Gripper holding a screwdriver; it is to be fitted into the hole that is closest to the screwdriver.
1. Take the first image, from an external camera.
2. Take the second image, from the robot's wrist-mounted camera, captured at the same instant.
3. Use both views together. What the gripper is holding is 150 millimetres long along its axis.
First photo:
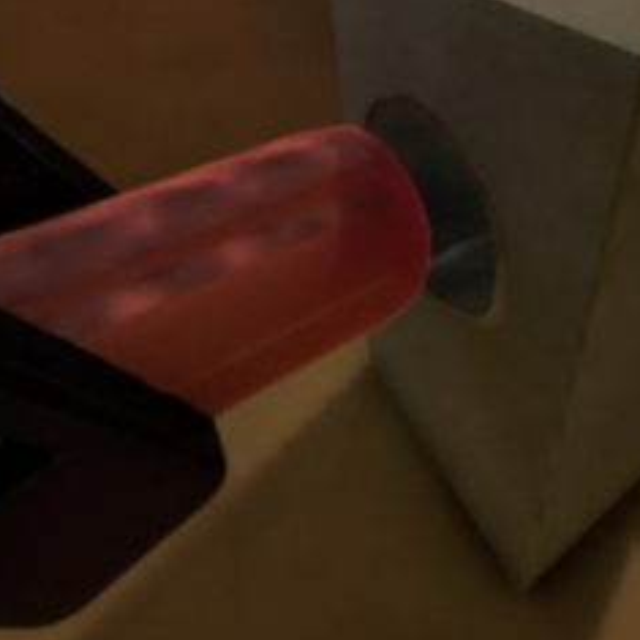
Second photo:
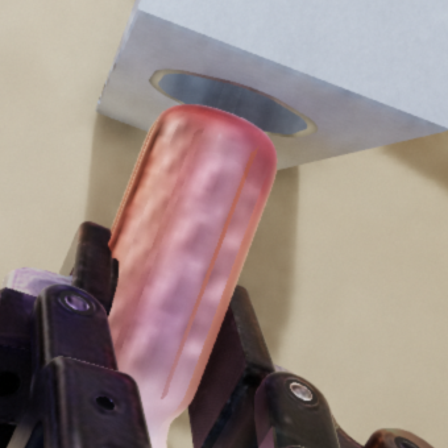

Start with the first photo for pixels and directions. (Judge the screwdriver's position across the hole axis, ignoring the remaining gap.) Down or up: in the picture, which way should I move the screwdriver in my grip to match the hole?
down
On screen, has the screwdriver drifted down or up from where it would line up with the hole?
Up
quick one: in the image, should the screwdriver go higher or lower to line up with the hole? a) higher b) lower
b
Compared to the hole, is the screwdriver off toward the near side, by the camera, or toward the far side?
Toward the near side, 2 mm.
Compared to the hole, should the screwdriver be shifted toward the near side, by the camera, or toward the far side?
Toward the far side, 2 mm.
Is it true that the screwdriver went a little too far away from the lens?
No
